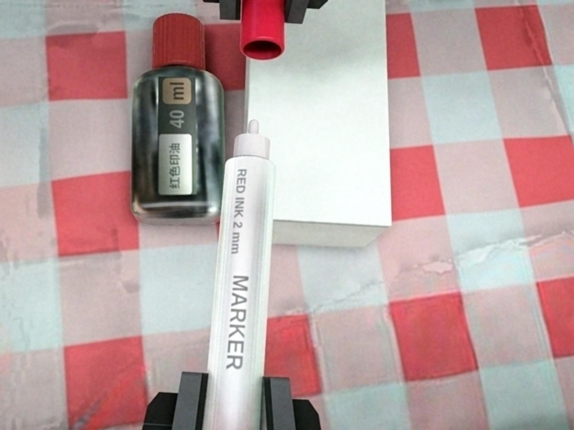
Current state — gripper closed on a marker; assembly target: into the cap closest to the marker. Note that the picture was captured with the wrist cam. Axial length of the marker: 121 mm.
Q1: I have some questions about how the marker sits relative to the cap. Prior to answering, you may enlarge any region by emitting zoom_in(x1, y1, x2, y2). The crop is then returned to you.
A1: zoom_in(90, 0, 390, 300)
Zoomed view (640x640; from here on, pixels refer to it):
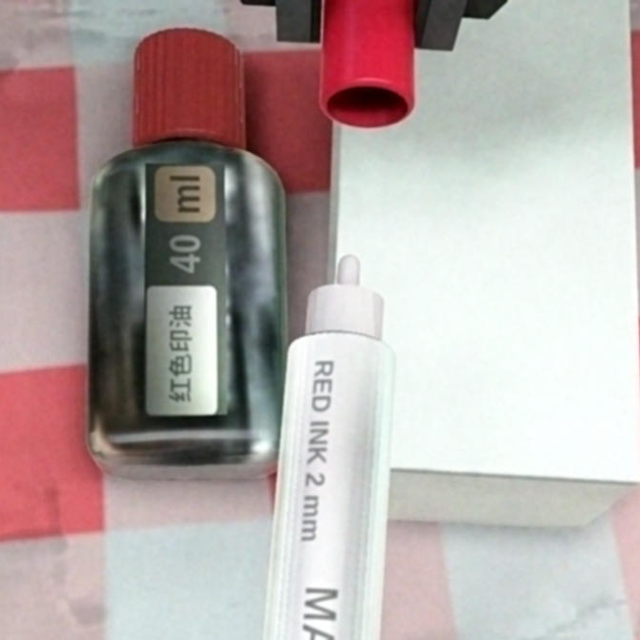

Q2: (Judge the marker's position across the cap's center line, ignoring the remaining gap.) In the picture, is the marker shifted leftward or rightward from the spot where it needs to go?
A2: It's shifted leftward.

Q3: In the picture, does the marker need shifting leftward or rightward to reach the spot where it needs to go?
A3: It needs shifting rightward.

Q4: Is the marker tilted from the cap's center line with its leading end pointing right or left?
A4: right

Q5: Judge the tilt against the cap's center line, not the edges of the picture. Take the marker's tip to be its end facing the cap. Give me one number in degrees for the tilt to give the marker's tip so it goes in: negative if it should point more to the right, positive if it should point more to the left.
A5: +3°

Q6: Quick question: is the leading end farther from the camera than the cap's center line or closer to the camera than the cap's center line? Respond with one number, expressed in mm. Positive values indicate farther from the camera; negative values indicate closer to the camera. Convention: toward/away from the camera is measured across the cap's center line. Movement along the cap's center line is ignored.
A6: -2.9

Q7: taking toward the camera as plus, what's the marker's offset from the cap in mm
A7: +2.9 mm

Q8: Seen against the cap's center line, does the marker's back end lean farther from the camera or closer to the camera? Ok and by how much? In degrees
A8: closer, 4°

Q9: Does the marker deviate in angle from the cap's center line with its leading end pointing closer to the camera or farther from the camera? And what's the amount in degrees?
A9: farther, 4°
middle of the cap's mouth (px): (367, 107)
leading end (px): (350, 255)
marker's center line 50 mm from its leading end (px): (323, 608)
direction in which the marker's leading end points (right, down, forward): [0.05, -0.95, 0.30]
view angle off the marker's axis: 64°
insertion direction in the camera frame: [0.00, -0.97, 0.23]
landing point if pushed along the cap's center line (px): (352, 96)
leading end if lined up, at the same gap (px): (365, 263)
